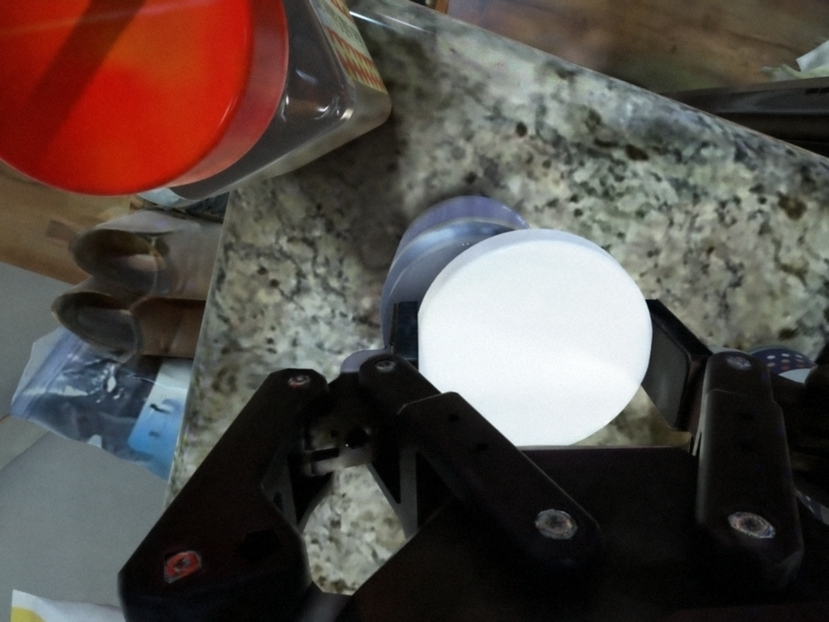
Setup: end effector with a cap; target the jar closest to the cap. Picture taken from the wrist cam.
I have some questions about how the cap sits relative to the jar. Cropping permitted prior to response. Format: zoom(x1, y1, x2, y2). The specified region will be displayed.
zoom(320, 130, 800, 610)
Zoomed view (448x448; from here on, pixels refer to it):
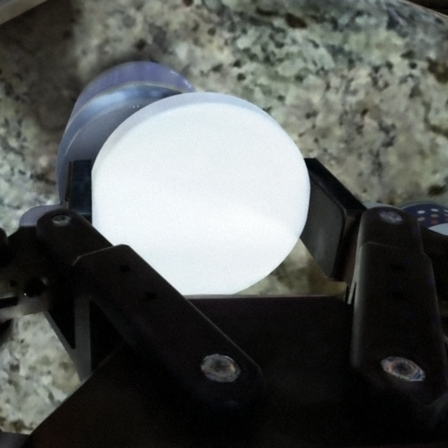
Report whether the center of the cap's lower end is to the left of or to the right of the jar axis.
right
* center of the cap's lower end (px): [192, 194]
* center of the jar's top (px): [144, 189]
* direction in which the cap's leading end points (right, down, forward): [0.02, -0.38, 0.93]
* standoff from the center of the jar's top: 10 mm
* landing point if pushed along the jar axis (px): [188, 182]
